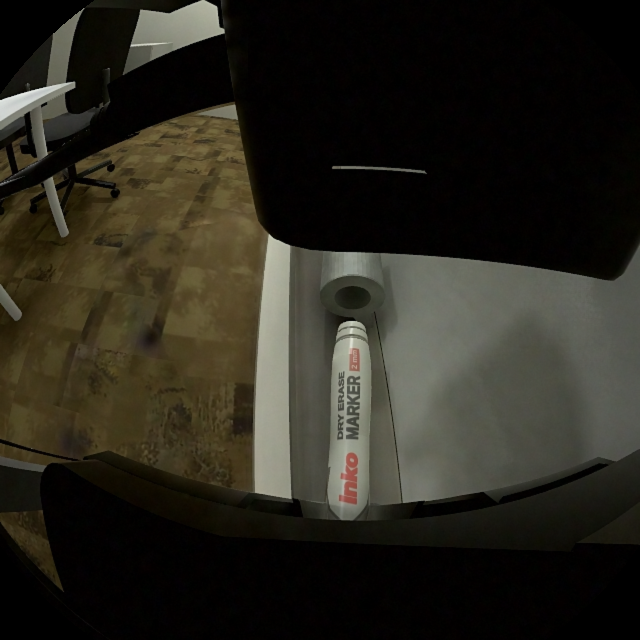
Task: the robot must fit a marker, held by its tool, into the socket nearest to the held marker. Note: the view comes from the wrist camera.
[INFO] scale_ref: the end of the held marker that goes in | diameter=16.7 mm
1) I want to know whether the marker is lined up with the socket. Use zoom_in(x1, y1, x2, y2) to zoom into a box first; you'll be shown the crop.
zoom_in(230, 230, 480, 480)
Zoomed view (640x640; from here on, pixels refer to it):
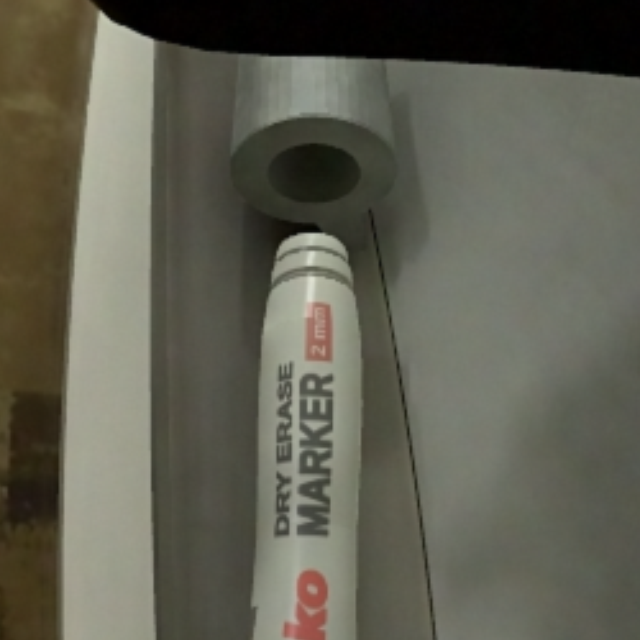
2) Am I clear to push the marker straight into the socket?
No. Tilt the marker's back end 4° further from the camera, pivoting on its leading end. Then guide it straight in.
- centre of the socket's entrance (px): [313, 174]
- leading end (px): [311, 253]
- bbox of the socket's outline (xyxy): [267, 143, 360, 203]
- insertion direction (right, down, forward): [0.06, -0.82, 0.57]
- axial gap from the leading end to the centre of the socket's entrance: 19.5 mm
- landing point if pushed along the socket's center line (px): [311, 172]
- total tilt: 4°
